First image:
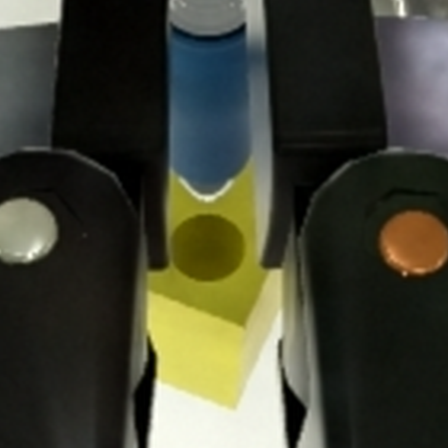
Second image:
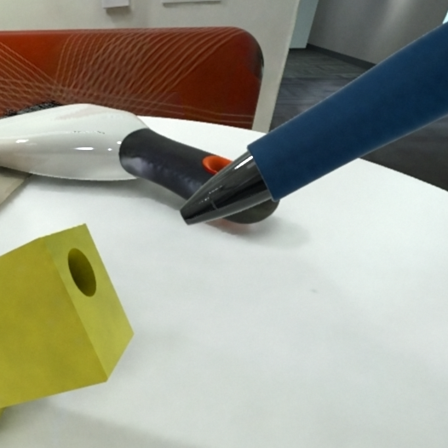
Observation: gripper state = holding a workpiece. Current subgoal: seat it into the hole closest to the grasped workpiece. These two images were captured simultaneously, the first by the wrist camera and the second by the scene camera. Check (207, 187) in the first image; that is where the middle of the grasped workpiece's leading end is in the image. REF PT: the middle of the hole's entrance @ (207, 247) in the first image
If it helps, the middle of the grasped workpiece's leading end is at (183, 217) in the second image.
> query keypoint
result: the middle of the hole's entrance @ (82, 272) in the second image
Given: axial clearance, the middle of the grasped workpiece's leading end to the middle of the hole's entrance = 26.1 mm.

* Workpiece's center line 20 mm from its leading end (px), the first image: (208, 131)
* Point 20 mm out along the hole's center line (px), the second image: (161, 240)
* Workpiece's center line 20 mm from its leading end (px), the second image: (285, 160)
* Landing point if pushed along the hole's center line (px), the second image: (76, 262)
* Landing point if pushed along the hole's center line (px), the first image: (205, 263)
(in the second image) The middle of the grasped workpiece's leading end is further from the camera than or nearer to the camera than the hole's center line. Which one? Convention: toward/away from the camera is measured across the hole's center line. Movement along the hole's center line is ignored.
Nearer
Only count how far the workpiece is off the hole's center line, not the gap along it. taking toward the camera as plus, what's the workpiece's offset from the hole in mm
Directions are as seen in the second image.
+1.0 mm
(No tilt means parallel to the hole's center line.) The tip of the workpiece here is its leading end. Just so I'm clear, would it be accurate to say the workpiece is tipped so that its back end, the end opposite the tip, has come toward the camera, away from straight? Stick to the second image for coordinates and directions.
Yes
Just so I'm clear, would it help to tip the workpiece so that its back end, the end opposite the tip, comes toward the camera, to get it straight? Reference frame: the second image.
No
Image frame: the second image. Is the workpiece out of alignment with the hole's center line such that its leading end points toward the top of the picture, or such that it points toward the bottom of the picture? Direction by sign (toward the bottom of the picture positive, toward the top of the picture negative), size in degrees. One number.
7
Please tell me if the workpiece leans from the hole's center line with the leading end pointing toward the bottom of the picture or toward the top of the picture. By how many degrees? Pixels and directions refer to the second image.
Down, 7°
